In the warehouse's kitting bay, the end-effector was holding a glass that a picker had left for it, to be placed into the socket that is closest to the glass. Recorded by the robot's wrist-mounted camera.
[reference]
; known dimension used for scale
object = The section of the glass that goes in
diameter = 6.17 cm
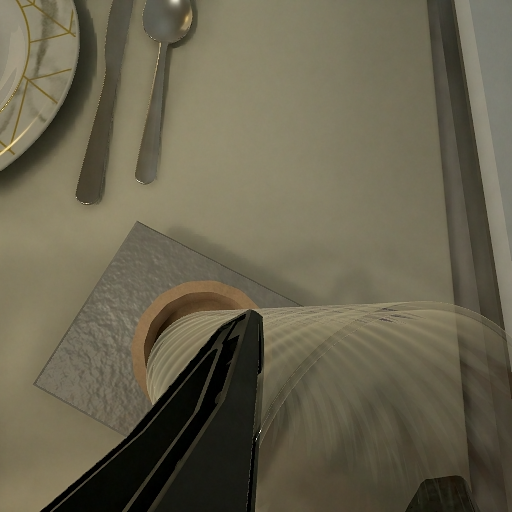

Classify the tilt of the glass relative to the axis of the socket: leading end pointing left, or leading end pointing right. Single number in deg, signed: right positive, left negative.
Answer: -21
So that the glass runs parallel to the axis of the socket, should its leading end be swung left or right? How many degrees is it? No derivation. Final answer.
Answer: right, 21°
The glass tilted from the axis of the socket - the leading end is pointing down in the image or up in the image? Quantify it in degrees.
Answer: up, 14°
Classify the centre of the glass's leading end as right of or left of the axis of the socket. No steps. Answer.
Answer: right
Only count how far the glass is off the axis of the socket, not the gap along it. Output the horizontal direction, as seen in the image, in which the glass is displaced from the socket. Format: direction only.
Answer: right
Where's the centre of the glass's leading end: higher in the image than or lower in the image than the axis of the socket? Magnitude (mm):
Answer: lower, 12.9 mm
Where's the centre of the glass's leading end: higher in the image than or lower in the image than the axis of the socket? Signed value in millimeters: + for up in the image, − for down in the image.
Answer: -12.9
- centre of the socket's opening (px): x=202, y=348
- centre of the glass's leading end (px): x=205, y=370
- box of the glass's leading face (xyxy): [145, 311, 259, 430]
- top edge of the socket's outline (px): x=204, y=291
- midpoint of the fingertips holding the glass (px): x=351, y=412
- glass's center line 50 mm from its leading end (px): x=243, y=394
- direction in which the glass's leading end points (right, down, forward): [-0.39, 0.03, 0.92]
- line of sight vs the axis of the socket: 7°
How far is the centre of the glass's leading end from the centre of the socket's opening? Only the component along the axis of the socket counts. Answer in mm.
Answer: Can't tell exactly when looking along the axis: about 22 to 50 mm. A side view would help.
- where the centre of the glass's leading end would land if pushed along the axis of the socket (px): x=207, y=373
